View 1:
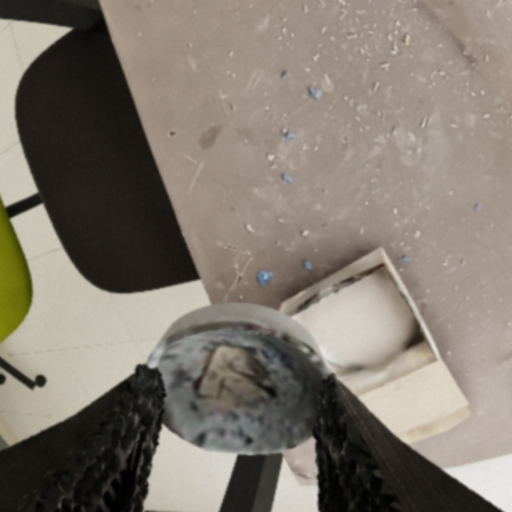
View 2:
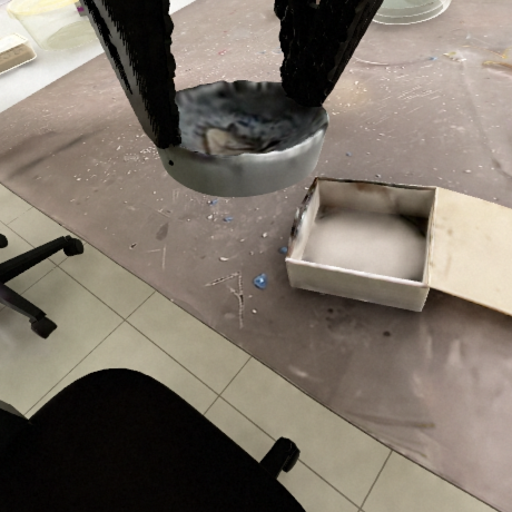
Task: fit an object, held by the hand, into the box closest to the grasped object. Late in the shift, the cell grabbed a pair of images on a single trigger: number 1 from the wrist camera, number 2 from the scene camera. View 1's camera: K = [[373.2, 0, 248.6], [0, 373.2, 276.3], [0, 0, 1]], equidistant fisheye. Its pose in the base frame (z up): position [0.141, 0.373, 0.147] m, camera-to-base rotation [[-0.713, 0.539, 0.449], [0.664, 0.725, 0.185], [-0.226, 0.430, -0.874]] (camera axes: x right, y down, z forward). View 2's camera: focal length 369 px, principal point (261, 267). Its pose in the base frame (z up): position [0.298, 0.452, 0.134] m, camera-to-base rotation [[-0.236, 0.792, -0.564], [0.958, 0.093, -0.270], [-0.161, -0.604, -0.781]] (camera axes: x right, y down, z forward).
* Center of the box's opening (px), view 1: (360, 344)
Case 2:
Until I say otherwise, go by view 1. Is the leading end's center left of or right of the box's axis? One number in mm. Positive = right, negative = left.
-39.9
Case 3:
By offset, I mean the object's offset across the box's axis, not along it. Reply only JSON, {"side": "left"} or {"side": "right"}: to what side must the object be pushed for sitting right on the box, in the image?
{"side": "right"}
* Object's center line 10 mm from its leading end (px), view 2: (238, 124)
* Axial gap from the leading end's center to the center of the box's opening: 45.2 mm
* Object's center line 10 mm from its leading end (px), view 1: (237, 394)
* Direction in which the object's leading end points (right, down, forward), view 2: [0.00, 0.69, 0.73]
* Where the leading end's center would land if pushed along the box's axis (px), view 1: (267, 297)
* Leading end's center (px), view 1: (239, 371)
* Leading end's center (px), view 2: (239, 154)
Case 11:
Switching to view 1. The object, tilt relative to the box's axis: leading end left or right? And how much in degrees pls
Left, 11.0°
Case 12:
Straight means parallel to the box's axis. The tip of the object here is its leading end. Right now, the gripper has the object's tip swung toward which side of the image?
Left
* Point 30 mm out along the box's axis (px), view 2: (370, 162)
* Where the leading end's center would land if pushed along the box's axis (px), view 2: (262, 247)
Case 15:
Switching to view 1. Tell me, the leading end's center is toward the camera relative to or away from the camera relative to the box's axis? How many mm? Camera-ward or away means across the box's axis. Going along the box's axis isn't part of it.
Toward, 16.2 mm
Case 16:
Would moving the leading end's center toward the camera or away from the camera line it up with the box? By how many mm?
Away, 16.2 mm
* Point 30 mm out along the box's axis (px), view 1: (362, 394)
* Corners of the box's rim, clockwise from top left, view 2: (317, 177), (437, 188), (427, 283), (287, 260)
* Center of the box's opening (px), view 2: (364, 223)
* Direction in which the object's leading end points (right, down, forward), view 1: [0.04, -0.44, 0.90]
